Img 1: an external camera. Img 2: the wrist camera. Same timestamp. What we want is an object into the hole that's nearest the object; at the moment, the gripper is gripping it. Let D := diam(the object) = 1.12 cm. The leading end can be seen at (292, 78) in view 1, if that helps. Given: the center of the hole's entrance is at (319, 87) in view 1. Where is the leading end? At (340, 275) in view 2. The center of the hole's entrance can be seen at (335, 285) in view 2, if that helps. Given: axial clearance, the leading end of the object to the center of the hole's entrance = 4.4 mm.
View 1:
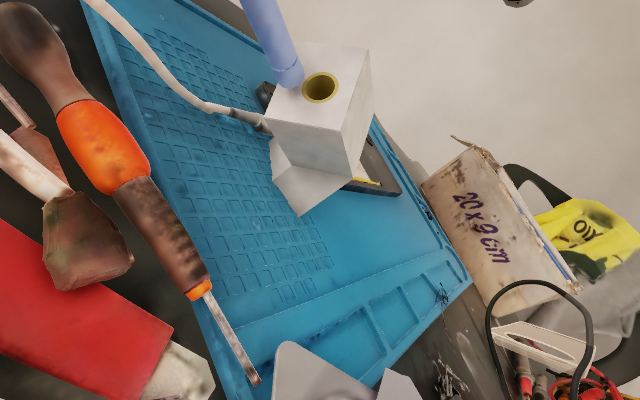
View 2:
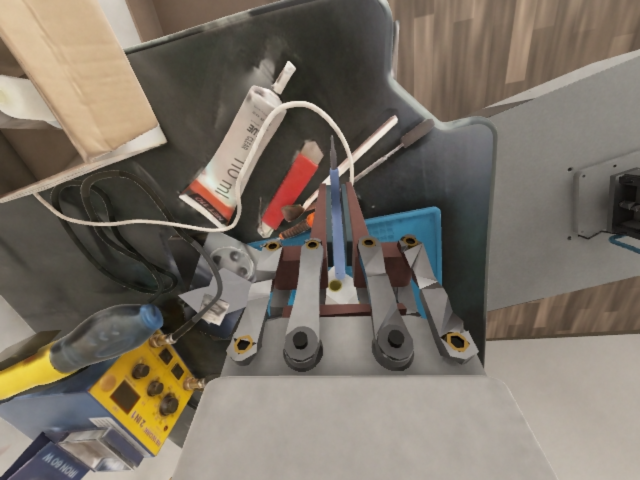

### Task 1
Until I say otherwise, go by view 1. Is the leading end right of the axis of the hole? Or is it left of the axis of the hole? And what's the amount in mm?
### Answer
9.0 mm left

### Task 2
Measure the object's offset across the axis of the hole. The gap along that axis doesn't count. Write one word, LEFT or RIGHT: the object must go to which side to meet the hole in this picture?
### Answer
RIGHT

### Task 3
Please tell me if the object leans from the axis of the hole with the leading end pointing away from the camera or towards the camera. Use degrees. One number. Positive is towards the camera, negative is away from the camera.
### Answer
0.8

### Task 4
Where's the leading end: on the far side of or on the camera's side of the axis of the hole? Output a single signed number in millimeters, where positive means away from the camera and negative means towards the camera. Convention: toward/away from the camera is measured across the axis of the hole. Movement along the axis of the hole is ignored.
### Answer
4.9

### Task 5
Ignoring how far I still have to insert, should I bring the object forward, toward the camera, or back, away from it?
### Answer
I should bring it forward.
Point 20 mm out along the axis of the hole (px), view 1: (308, 50)
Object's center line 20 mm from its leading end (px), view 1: (275, 39)
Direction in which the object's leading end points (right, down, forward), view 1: [0.22, 0.35, 0.91]
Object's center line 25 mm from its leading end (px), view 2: (339, 261)
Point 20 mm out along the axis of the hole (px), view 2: (333, 275)
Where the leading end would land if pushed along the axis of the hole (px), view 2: (340, 278)
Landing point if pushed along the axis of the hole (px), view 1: (295, 86)
